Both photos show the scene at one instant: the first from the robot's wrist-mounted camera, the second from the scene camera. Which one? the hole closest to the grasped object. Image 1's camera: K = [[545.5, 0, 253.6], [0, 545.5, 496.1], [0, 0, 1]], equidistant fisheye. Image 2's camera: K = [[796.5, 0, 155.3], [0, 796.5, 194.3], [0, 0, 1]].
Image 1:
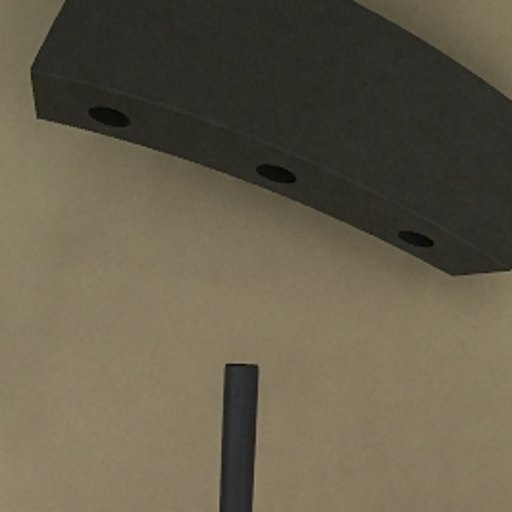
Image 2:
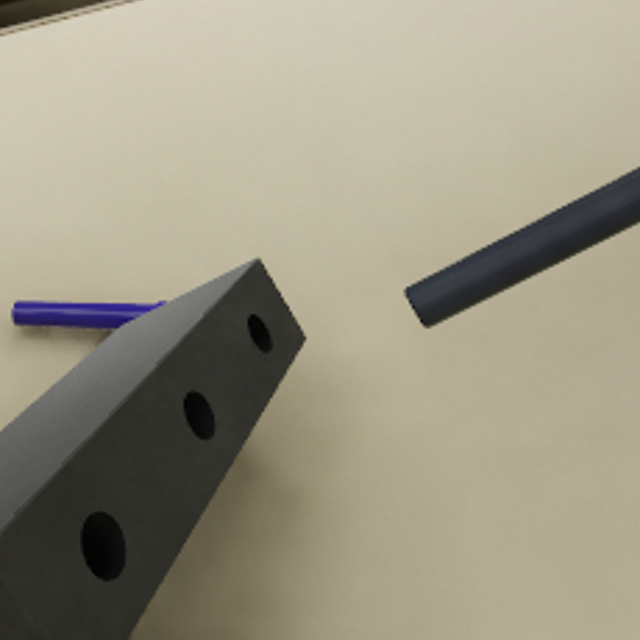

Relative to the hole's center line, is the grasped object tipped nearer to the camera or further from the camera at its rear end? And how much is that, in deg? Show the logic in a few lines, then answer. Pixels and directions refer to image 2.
If it were straight, the grasped object would be seen about 74° from end-on
It's seen about 88° from end-on
Its rear end leans 88 - 74 = 14° further from the camera, so its leading end points nearer to the camera
Answer: further, 14°
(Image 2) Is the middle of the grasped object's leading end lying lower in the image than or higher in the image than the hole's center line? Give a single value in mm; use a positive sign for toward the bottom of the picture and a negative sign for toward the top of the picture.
-2.1
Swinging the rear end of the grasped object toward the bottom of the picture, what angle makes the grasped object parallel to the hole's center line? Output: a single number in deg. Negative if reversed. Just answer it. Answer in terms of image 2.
4
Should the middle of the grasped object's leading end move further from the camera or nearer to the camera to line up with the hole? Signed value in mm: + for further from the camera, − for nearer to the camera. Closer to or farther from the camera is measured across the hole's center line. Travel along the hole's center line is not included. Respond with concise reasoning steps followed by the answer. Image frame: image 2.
Image 2: leading end at [414, 309], hole at [199, 415]
Image 1: leading end at [241, 364], hole at [276, 174]
Let g be the gap along the axis, d the offset away from image 2's camera, and s the offset downward in image 2
s ≈ -2.1 mm
In image 2 it looks 29.3 mm out along the axis: 0.85 g + 0.53 d + 0.01 s = 29.3
In image 1 it looks 3.9 mm across the axis (right is positive): 0.85 d - 0.52 s = 3.9
Solving: g = 32.4 mm, d = 3.3 mm
Answer: -3.3
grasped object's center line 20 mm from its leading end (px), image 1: [236, 486]
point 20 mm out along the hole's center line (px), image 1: [240, 283]
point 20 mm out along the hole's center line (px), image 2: [323, 365]
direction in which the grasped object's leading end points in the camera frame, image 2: [-0.83, 0.50, 0.24]
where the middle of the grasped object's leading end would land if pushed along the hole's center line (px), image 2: [205, 396]
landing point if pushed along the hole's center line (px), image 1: [298, 181]
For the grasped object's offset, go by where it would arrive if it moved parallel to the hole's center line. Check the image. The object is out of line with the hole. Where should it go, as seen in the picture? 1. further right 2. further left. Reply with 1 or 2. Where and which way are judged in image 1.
2
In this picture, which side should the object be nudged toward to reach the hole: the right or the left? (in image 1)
It should be nudged toward the left.
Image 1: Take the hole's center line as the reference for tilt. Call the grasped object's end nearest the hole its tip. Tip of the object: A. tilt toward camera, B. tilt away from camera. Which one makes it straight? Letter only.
B
